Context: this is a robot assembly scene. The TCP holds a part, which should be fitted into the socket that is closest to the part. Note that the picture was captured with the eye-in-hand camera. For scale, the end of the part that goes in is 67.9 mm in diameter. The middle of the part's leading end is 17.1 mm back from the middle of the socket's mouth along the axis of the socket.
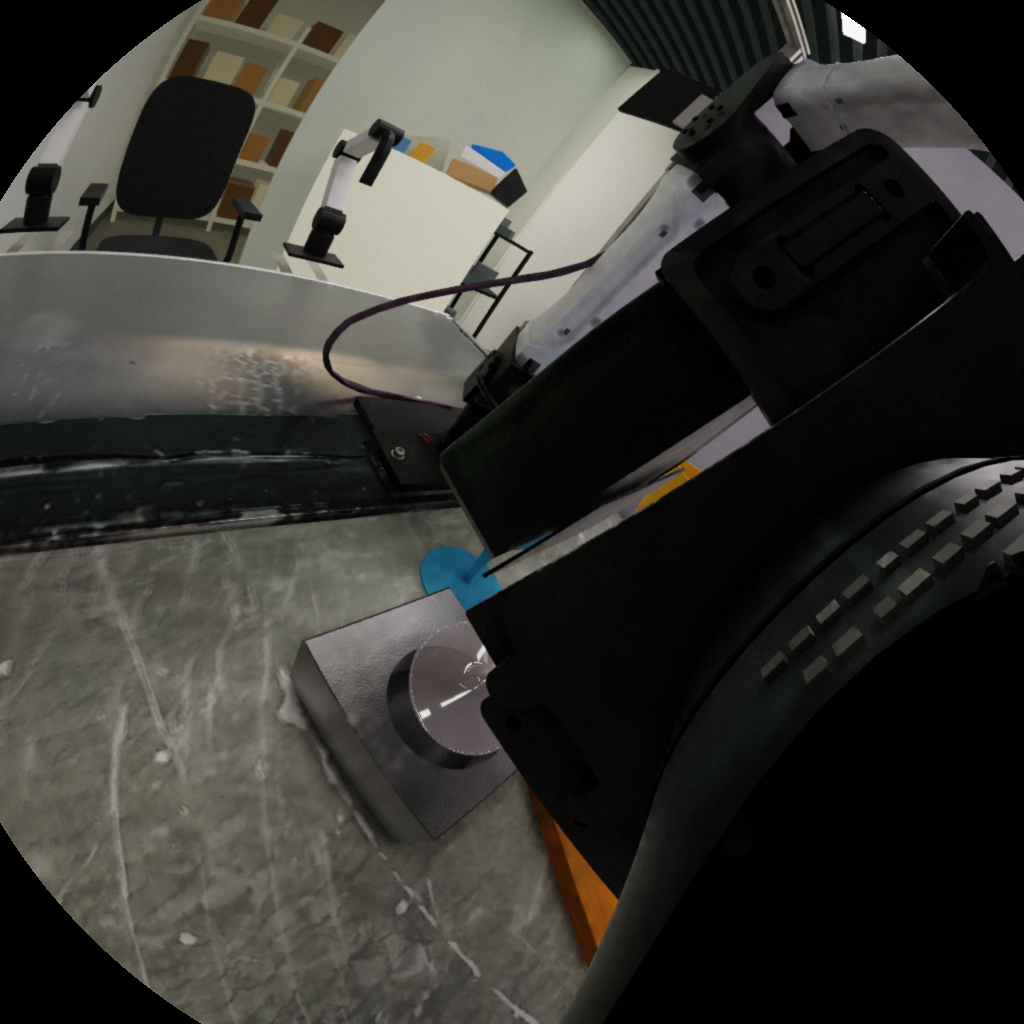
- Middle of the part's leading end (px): (471, 687)
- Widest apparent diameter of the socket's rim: 134 px
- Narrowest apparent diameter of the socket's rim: 110 px
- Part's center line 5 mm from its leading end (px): (477, 686)
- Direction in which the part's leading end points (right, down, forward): [-0.60, 0.45, 0.66]
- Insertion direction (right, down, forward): [-0.54, 0.66, 0.52]
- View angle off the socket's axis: 33.5°
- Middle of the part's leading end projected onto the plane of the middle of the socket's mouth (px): (456, 699)
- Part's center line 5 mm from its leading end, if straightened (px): (476, 684)

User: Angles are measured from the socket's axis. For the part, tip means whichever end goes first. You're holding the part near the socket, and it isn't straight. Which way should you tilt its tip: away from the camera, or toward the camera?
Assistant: toward

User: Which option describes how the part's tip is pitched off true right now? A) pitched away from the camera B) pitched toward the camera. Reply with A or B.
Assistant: A

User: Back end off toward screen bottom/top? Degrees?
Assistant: Toward screen bottom, 12.8°

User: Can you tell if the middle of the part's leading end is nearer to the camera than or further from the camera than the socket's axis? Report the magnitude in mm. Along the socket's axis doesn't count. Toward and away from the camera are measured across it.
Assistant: 5 mm further

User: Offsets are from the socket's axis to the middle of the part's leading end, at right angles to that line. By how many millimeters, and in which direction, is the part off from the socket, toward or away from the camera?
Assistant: 5 mm away from the camera
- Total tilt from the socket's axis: 14.5°
